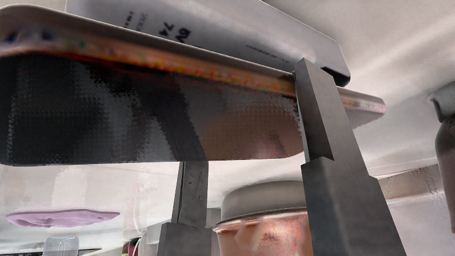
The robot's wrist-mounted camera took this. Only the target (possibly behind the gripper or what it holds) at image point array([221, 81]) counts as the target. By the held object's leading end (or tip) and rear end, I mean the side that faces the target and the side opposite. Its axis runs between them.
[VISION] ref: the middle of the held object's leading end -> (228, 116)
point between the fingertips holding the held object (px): (240, 125)
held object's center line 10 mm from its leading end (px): (233, 136)
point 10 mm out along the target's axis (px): (223, 97)
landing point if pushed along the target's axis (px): (223, 72)
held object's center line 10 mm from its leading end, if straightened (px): (231, 136)
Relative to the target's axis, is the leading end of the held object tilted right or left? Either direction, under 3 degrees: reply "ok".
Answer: left
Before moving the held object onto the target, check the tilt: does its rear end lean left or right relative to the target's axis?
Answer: right
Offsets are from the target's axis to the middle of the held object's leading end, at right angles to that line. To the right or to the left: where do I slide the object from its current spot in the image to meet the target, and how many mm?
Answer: To the left, 1.6 mm
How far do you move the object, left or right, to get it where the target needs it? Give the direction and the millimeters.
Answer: 1.6 mm left
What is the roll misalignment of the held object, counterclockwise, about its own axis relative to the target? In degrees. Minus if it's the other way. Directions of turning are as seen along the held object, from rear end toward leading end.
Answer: -2
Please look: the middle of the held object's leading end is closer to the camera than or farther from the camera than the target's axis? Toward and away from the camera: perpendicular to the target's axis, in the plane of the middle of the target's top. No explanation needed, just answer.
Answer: closer
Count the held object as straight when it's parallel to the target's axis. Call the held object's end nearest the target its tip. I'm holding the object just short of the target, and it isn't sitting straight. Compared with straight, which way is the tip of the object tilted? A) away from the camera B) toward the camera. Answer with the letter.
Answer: B
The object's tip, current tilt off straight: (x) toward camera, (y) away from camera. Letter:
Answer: x
